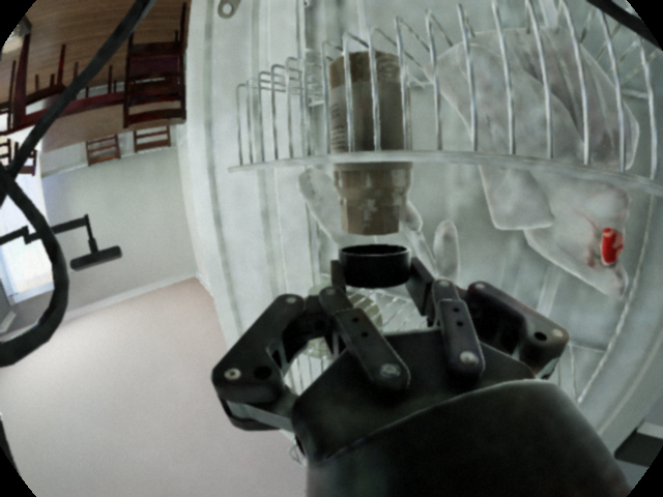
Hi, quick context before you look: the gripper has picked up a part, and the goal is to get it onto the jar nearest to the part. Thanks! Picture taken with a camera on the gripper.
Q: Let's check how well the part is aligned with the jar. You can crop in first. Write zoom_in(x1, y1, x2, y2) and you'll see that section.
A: zoom_in(290, 190, 420, 320)
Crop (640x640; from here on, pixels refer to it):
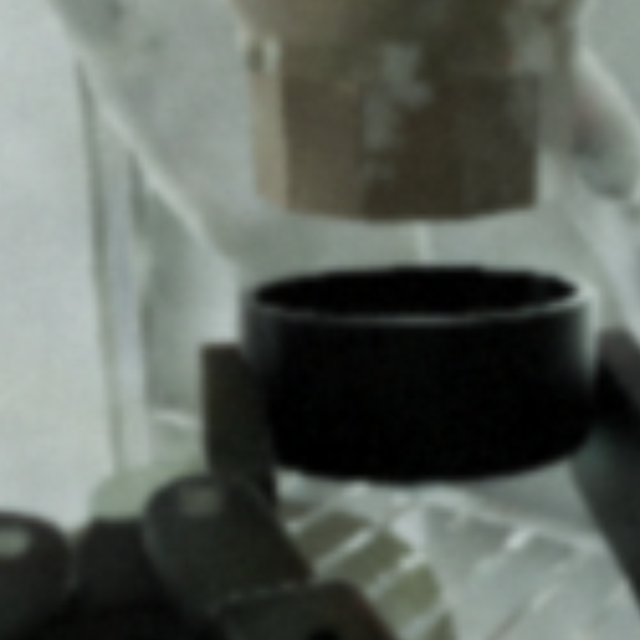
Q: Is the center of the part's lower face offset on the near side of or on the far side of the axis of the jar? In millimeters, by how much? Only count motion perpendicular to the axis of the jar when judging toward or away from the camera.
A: Can't tell exactly from this view: probably between 12.0 mm to the near side and 1.0 mm to the near side. I'd look again from closer, or from another side.
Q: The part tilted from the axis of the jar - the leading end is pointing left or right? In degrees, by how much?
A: 0°
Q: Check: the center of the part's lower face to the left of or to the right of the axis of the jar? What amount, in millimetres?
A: right, 0.1 mm
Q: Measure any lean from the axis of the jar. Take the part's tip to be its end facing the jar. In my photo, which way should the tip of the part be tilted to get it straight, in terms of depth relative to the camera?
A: Toward the camera
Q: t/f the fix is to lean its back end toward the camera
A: false
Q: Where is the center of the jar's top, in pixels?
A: (414, 180)
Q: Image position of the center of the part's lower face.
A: (416, 290)
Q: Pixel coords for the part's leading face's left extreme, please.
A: (237, 293)
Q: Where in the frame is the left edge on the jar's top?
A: (255, 183)
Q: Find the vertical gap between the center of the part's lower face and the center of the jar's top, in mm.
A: 13.4 mm
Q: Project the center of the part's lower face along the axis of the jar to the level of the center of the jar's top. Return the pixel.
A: (414, 185)
